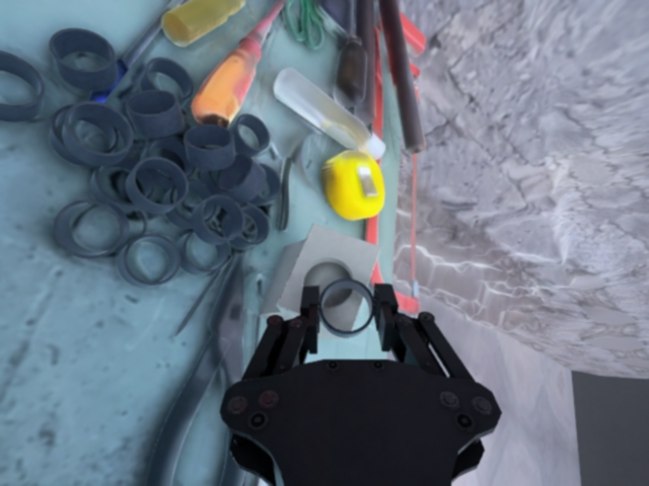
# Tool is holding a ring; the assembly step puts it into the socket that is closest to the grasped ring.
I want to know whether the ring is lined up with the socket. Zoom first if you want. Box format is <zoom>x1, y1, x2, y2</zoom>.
<zoom>200, 200, 410, 410</zoom>
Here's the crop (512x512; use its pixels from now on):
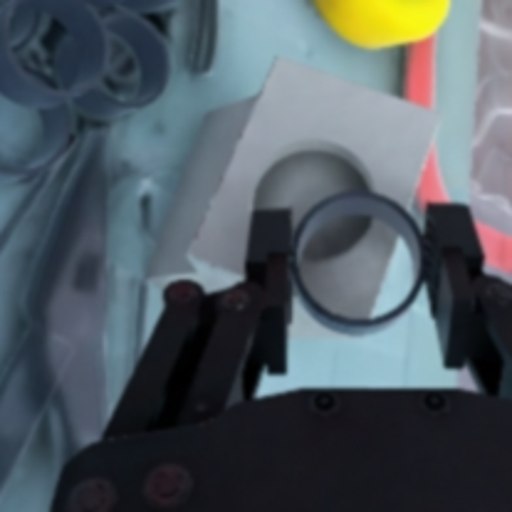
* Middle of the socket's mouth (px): [312, 198]
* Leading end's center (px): [356, 269]
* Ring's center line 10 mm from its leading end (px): [357, 260]
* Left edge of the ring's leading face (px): [292, 270]
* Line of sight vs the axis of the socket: 16 degrees
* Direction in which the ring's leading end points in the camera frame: [0.02, 0.39, 0.92]
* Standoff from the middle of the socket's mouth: 12.1 mm
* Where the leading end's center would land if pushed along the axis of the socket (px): [353, 279]
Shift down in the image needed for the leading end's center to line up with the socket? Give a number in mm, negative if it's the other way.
-20.6
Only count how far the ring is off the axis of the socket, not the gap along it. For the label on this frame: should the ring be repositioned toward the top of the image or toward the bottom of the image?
Top
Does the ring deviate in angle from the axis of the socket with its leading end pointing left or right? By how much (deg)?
0 degrees
